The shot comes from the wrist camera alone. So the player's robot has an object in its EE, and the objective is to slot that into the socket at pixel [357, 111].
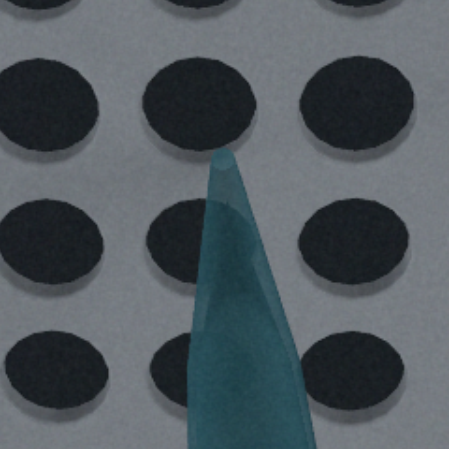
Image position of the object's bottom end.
(223, 159)
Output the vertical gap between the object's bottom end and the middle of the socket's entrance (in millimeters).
2 mm
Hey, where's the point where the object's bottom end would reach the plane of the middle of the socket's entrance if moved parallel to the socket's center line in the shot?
(223, 148)
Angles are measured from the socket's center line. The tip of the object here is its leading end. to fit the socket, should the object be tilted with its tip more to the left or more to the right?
right
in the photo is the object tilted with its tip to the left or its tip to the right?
left
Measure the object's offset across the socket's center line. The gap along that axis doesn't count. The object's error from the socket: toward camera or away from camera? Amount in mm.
Away from camera, 2 mm.
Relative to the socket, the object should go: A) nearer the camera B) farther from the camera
A
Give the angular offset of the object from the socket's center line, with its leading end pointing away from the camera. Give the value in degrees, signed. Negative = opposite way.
+5
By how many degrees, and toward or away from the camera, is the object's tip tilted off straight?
5 degrees, away from the camera.
